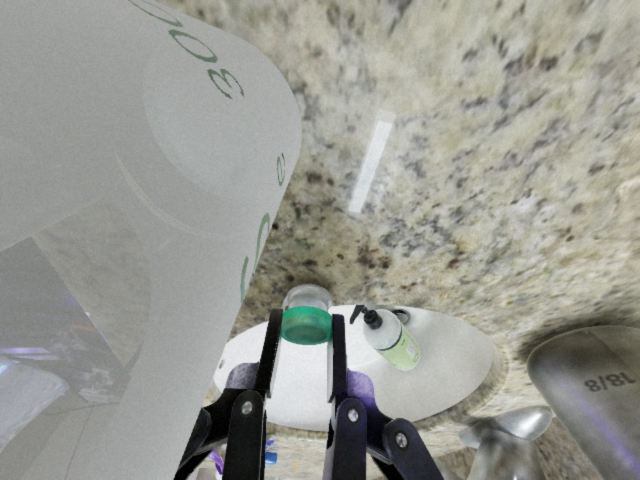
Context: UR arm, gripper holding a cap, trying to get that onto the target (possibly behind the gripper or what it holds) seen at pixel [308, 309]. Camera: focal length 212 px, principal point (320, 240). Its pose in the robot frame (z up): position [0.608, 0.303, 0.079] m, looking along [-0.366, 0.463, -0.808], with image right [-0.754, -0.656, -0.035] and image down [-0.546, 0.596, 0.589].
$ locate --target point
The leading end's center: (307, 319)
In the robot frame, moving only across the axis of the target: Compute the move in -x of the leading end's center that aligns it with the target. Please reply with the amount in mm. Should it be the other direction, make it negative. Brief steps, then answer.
Move right ≈ 0.1 mm, along [-0.81, -0.59, 0.00]
Move away from the camera ≈ 7.3 mm, along [-0.59, 0.81, 0.00]
x: 0.1 × -0.81 + 7.3 × -0.59 = -4.4 mm
So: 4.4
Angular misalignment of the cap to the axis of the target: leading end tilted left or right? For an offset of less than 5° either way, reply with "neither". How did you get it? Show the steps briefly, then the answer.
Leading end at (307, 319)
10 mm back along its center line: (305, 336)
If it were straight, that would be at (305, 335)
The difference has a component of 0.2 px right
At about 1.81 px/mm, that's 0.2 / 1.81 = 0.1 mm
Its back end leans asin(0.1 / 10) = 1° that way, so its leading end points left
So: neither
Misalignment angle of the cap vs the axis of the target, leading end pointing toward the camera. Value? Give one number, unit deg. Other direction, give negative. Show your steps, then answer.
Leading end at (307, 319)
10 mm back along its center line: (305, 336)
If it were straight, that would be at (305, 335)
The difference has a component of 1.1 px away from the camera
At about 0.97 px/mm, that's 1.1 / 0.97 = 1.1 mm
Its back end leans asin(1.1 / 10) = 6° that way, so its leading end points toward the camera
So: 6
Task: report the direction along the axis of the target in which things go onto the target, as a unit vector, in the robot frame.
[0.00, 0.00, -1.00]
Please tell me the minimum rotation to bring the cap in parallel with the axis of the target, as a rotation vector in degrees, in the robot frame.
[5, 4, 0]
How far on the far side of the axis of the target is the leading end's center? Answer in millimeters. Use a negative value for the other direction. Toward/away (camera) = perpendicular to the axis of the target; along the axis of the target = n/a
-7.3
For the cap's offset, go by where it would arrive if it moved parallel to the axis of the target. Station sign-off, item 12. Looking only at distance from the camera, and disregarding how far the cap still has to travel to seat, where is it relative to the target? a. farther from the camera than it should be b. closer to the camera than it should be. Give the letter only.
b
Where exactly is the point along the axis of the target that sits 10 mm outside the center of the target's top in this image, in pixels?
(306, 323)
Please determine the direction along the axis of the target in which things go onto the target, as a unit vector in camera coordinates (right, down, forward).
[0.03, -0.59, 0.81]
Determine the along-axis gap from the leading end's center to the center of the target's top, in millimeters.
12.4
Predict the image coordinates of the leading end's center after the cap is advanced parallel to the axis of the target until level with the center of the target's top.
(308, 302)
